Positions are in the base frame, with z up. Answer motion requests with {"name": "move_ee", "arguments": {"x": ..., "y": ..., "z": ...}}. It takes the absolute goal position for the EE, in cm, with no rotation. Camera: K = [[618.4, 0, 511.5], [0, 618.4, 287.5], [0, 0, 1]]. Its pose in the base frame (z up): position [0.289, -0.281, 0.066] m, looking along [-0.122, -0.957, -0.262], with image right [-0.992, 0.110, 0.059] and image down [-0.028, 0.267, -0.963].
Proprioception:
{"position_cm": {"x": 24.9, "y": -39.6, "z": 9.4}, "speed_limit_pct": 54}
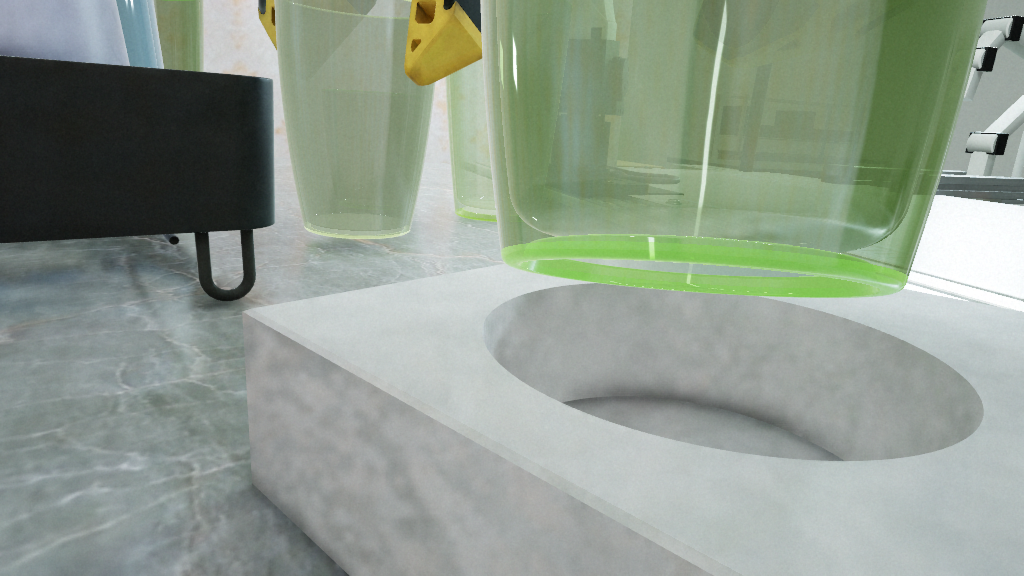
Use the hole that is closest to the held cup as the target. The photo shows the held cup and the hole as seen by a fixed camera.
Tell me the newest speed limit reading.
54%
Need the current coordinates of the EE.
{"x": 24.9, "y": -39.6, "z": 9.4}
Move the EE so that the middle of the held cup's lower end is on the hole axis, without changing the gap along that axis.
{"name": "move_ee", "arguments": {"x": 24.5, "y": -39.3, "z": 9.4}}
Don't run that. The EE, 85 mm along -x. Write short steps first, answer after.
Now at {"x": 24.9, "y": -39.6, "z": 9.4}
Move by {"x": -8.5, "y": 0.0, "z": 0.0}
x: 24.9 - 8.5 = 16.4
y: -39.6 + 0.0 = -39.6
z: 9.4 + 0.0 = 9.4
Final answer: {"name": "move_ee", "arguments": {"x": 16.4, "y": -39.6, "z": 9.4}}
